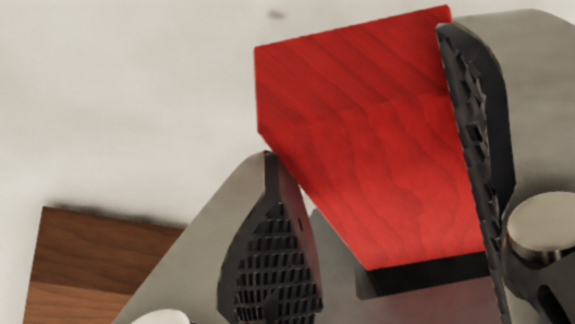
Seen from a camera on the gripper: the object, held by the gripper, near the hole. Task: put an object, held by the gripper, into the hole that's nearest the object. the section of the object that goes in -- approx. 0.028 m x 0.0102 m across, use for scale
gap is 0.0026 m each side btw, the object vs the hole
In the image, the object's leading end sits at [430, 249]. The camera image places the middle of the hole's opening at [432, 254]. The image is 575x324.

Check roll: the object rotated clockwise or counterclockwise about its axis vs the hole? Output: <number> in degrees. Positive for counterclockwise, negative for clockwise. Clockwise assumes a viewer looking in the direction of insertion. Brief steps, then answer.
Across its leading end, its midline runs from [363, 260] to [499, 237]
Matched to the hole, that would run from [364, 262] to [499, 235]
So it's rolled about 2° clockwise
Answer: -2

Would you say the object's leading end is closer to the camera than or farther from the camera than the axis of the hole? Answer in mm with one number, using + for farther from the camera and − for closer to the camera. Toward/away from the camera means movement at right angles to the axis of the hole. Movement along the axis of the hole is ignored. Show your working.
Leading end at [430, 249], hole at [432, 254]
Gap along the axis ≈ 2.5 mm
Pushed straight in, it lands at [433, 255]
Its miss has a component of 1.7 px closer to the camera
Scale that way ≈ 4.05 px/mm
Offset = 1.7 / 4.05 = 0.4 mm
Answer: -0.4

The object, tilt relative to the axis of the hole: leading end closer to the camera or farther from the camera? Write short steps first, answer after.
Leading end at [430, 249]
50 mm back along its center line: [380, 131]
If it were straight, that would be at [371, 79]
The difference has a component of 46.5 px closer to the camera
At about 4.66 px/mm, that's 46.5 / 4.66 = 10.0 mm
Its tail end leans asin(10.0 / 50) = 12° that way, so its leading end points farther from the camera
Answer: Farther
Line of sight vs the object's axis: 23°
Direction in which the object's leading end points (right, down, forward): [0.24, 0.37, 0.90]
